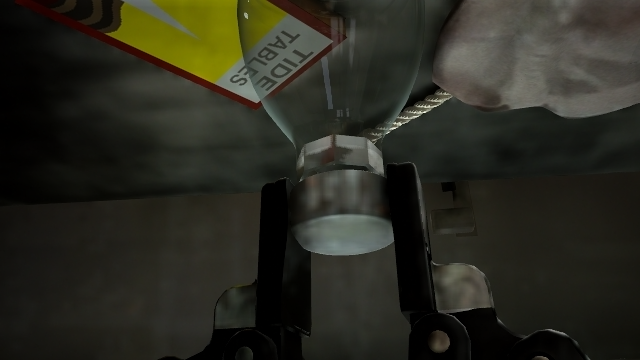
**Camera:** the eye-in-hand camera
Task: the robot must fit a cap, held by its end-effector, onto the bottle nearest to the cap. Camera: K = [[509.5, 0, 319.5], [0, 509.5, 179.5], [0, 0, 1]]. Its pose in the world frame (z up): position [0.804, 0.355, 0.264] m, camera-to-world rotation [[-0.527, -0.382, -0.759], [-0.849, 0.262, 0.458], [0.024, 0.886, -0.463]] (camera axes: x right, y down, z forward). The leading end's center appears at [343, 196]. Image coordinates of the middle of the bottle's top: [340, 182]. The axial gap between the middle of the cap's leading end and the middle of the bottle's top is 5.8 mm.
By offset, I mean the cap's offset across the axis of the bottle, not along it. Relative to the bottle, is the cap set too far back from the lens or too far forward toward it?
Too far forward toward the lens, 3 mm.

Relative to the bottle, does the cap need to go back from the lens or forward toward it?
Back from the lens, 3 mm.
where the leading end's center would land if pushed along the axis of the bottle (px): [342, 177]

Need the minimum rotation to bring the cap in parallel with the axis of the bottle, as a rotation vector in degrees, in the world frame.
[-1, -2, 0]

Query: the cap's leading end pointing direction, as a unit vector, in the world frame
[-0.03, 0.01, -1.00]

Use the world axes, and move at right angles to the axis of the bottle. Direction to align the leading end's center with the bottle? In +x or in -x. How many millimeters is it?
2 mm -x

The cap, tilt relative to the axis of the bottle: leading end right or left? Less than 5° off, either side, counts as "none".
none

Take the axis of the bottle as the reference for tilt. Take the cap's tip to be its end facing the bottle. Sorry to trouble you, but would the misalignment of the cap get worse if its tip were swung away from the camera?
Yes

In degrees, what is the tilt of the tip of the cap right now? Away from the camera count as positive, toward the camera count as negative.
+1.9°
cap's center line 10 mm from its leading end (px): [345, 230]
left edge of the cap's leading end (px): [289, 198]
